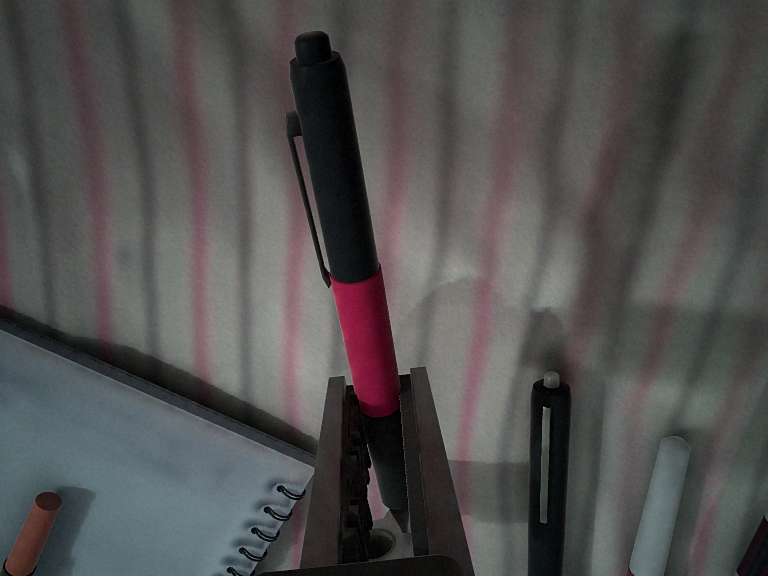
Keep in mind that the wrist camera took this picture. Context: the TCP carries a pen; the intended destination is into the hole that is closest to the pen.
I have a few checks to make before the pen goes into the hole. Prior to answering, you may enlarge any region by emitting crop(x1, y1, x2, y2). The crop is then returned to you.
crop(310, 396, 490, 576)
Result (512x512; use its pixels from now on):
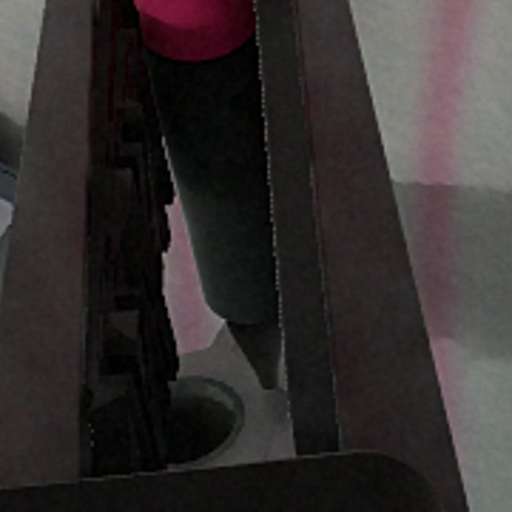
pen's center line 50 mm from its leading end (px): (203, 37)

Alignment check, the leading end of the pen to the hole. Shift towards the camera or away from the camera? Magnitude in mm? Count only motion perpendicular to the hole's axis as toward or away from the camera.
towards, 2.0 mm
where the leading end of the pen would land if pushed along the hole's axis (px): (270, 386)

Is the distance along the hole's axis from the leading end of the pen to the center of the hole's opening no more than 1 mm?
yes

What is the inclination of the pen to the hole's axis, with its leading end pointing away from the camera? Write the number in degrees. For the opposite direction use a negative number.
15.9
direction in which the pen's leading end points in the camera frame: [0.13, 0.80, 0.58]

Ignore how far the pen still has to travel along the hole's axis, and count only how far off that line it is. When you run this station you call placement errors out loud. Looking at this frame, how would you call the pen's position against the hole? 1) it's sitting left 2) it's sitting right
2
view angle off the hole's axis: 49.0°
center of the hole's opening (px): (180, 422)

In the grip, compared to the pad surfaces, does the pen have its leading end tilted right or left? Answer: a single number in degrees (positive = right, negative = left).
0.8
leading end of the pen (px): (269, 381)
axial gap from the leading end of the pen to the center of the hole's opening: 0.7 mm
